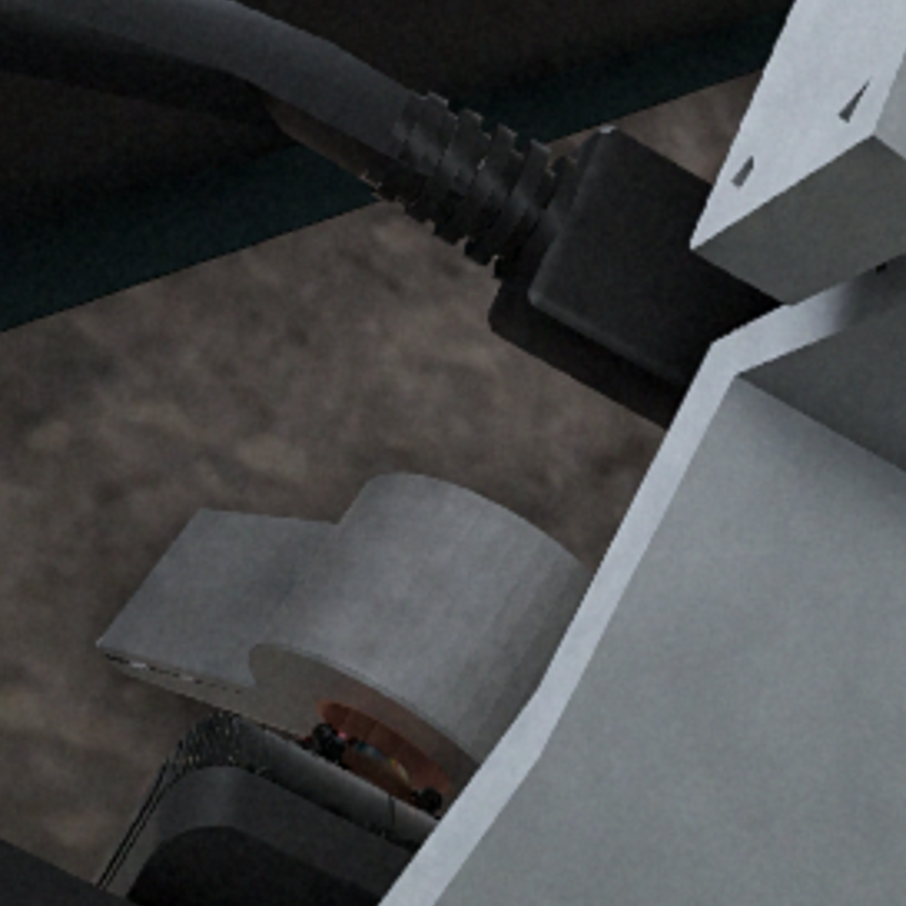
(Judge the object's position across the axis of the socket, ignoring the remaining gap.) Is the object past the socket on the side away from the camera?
Yes
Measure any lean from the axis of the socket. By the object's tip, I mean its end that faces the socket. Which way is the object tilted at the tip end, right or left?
Left
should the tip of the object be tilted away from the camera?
yes
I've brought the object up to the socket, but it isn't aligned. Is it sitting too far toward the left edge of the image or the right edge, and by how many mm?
The left edge, 2 mm
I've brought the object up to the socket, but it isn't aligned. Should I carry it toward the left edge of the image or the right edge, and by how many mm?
The right edge, 2 mm
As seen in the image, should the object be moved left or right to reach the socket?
Right
